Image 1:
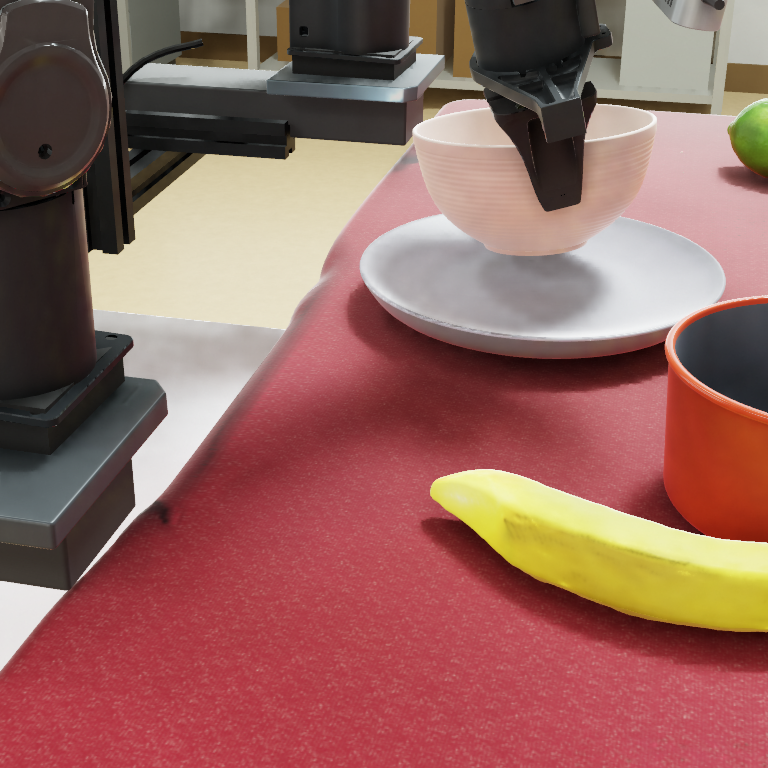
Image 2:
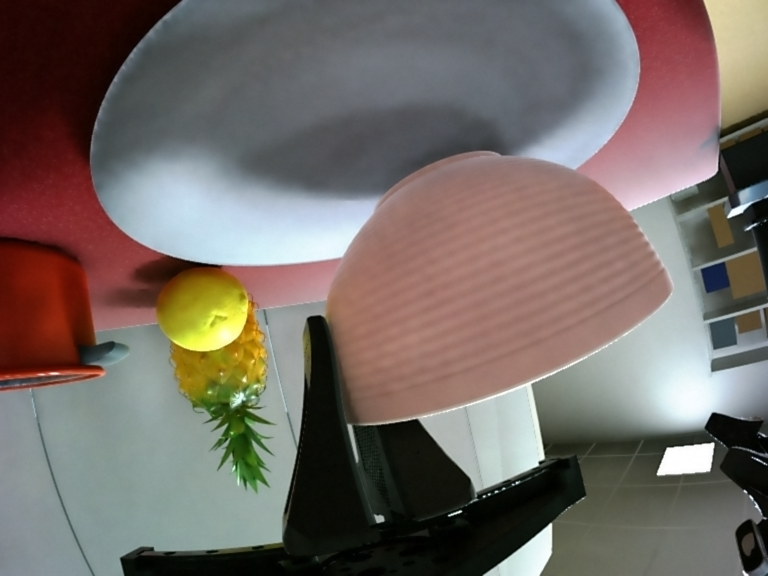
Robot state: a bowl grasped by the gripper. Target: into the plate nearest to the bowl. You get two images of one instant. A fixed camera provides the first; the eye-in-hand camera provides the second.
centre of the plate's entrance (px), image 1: (540, 264)
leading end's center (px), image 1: (536, 243)
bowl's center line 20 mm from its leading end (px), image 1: (534, 211)
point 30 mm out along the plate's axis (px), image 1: (543, 217)
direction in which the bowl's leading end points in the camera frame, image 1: [0.08, 0.94, 0.34]
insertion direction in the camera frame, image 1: [-0.01, 0.90, 0.44]
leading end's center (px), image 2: (440, 190)
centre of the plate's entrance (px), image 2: (384, 184)
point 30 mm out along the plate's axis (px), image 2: (402, 251)
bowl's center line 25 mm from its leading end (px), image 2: (463, 240)
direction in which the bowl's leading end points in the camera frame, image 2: [-0.36, -0.92, 0.17]
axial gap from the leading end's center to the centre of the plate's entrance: 4.2 mm
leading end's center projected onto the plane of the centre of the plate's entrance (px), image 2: (437, 182)
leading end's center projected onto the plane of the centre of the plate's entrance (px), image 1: (535, 249)

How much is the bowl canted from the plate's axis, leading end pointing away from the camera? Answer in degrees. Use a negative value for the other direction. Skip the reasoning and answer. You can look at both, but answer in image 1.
-6

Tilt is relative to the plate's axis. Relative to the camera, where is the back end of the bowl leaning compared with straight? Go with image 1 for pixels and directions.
Away from the camera

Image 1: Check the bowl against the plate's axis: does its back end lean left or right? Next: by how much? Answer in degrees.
6° left

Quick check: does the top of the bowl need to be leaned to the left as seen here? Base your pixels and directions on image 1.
No.

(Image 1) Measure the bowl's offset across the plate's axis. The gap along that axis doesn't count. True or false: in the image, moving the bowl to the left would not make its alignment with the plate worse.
False

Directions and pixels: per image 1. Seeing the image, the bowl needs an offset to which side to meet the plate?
The right

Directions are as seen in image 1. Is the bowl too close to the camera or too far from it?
Too far
